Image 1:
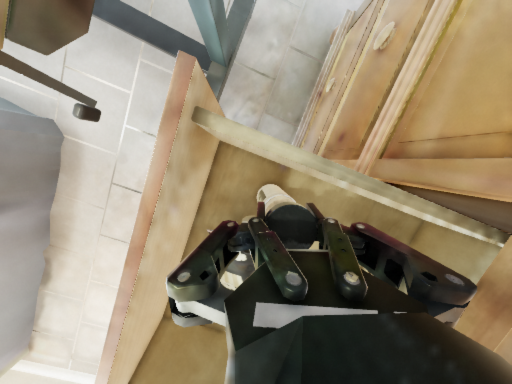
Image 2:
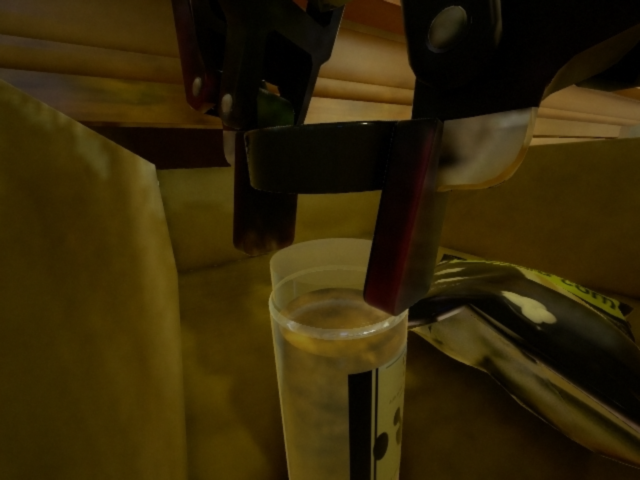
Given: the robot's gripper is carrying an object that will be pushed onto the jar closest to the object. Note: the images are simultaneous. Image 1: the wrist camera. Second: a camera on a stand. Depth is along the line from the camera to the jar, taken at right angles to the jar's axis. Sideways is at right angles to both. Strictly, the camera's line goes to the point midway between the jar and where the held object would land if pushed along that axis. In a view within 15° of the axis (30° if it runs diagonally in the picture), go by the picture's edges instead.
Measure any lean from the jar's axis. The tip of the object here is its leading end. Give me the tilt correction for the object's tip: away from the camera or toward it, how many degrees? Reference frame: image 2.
Toward the camera, 4°
